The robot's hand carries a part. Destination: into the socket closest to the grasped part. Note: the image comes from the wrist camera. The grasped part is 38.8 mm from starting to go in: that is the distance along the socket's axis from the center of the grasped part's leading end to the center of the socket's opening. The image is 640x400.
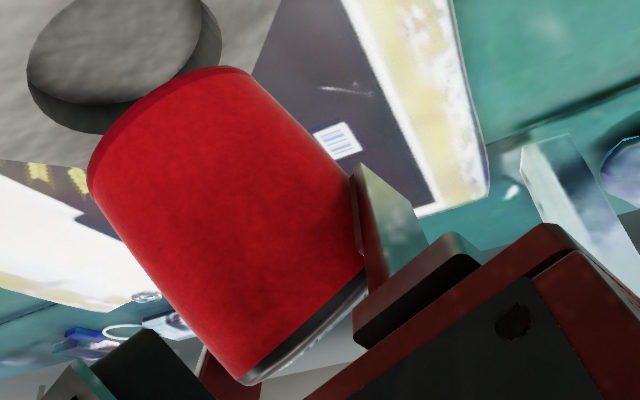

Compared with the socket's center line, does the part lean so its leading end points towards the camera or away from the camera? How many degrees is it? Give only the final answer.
towards, 6 degrees
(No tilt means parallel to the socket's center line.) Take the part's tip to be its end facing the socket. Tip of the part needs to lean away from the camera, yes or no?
Yes
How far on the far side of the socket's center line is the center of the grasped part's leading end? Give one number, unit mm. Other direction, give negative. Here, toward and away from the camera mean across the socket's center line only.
-0.8
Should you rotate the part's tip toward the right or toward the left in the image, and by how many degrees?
Toward the right, 8°
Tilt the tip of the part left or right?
Right
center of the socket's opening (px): (137, 70)
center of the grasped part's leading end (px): (178, 139)
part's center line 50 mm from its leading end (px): (261, 236)
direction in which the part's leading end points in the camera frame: [-0.66, -0.73, 0.15]
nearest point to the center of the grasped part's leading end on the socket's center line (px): (180, 139)
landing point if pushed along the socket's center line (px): (135, 69)
